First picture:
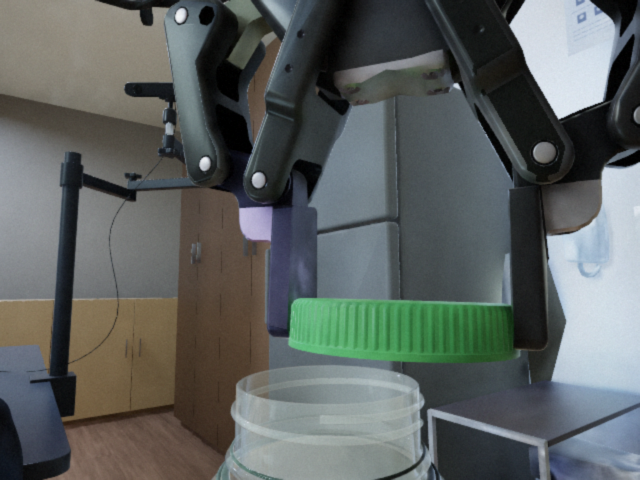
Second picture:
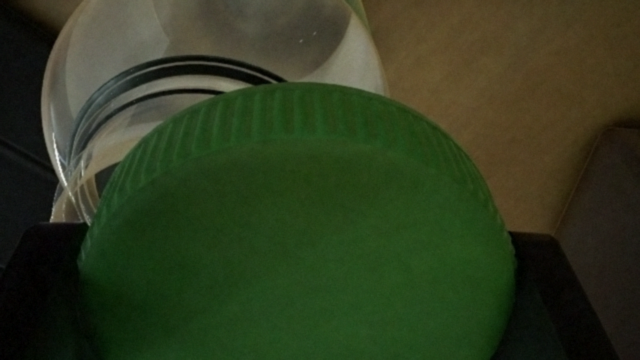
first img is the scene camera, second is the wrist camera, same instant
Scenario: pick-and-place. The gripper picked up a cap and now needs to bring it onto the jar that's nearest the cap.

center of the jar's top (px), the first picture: [327, 380]
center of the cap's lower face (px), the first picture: [398, 346]
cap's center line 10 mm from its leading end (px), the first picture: [398, 309]
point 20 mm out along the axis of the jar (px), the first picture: [326, 304]
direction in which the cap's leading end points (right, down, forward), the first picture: [-0.03, 0.99, -0.14]
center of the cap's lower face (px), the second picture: [299, 265]
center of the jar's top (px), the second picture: [194, 263]
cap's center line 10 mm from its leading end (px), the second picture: [300, 315]
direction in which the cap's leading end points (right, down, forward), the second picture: [-0.05, -0.55, 0.83]
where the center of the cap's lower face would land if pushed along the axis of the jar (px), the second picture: [299, 228]
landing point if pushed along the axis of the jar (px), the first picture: [399, 379]
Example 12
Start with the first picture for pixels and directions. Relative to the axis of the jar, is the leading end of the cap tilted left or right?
left
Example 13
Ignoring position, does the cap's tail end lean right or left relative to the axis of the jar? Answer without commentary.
right
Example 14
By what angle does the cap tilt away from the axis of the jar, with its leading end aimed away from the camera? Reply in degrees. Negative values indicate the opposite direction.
-2
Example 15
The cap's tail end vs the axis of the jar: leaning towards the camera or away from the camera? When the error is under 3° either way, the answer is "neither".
neither
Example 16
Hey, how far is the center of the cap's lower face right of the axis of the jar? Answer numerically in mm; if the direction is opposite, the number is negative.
+19.2
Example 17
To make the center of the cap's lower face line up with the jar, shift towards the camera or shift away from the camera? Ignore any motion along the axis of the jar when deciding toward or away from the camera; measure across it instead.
towards
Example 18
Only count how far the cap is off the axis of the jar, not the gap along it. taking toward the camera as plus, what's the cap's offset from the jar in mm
-3.0 mm
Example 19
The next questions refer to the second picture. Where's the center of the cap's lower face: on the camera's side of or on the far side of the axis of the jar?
camera's side
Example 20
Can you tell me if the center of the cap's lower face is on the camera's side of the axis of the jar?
yes
